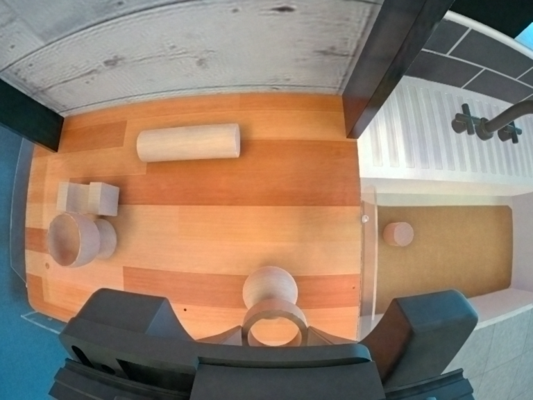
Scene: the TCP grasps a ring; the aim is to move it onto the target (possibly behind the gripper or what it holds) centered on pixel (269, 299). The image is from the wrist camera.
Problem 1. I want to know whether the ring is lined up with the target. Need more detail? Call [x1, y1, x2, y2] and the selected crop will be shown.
[240, 270, 350, 380]
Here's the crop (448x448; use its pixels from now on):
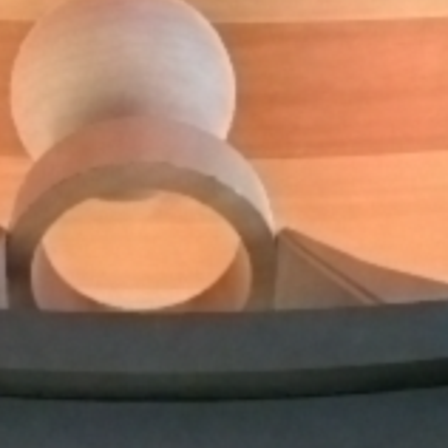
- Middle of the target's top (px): (120, 121)
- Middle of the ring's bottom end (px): (141, 229)
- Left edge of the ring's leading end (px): (11, 223)
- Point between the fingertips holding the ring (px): (134, 250)
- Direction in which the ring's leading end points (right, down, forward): [0.03, -0.05, 1.00]
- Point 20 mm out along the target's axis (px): (117, 157)
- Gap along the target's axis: 8 mm
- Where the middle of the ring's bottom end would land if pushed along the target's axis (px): (141, 212)
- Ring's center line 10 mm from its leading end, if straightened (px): (140, 252)
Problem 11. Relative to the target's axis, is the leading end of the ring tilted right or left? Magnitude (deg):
0 deg
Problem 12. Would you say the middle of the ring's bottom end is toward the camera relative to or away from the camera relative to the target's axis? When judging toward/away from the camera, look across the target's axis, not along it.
Away
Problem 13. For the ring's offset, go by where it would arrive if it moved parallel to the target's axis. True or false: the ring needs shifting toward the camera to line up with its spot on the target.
True
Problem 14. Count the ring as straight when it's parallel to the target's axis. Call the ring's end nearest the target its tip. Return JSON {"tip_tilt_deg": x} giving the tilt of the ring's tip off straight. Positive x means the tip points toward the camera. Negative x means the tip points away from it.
{"tip_tilt_deg": 10}
